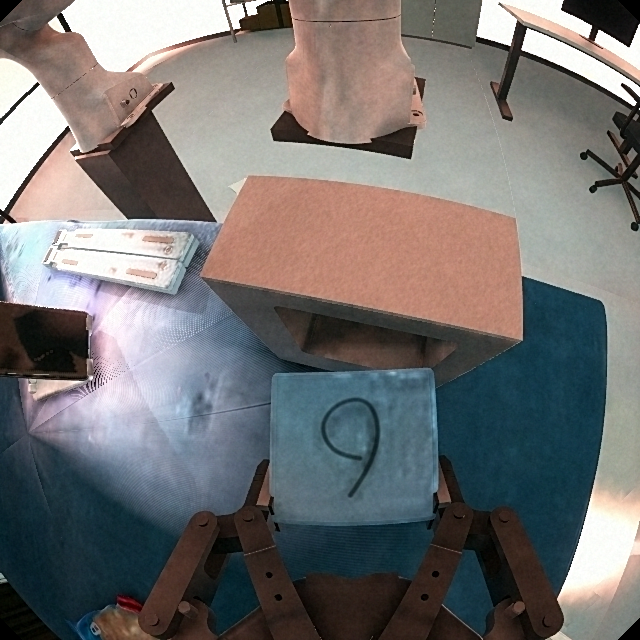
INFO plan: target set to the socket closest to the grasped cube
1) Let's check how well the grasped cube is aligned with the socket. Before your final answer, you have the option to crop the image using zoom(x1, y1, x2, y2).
zoom(190, 200, 530, 540)
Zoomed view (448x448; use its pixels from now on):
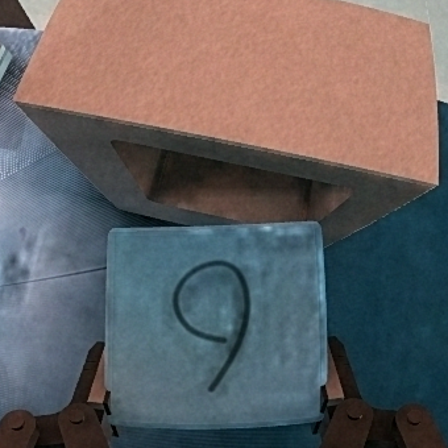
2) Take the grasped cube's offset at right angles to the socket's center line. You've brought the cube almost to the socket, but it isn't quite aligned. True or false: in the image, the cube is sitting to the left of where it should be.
True
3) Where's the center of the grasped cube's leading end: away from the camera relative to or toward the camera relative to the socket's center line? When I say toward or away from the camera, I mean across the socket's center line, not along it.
away
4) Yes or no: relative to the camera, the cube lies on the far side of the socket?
Yes
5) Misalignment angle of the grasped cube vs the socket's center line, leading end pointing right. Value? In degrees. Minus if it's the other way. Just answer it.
-15
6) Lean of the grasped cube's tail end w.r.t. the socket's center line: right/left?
right
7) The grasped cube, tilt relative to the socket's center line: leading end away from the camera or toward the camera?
toward
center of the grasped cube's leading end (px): [215, 235]
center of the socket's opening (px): [228, 197]
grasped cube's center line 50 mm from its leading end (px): [217, 358]
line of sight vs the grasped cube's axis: 85°
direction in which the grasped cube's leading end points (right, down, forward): [-0.01, -0.96, 0.29]
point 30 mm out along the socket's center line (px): [209, 278]
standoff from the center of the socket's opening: 12 mm
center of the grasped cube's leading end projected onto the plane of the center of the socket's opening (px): [221, 207]
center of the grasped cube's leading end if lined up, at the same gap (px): [221, 228]
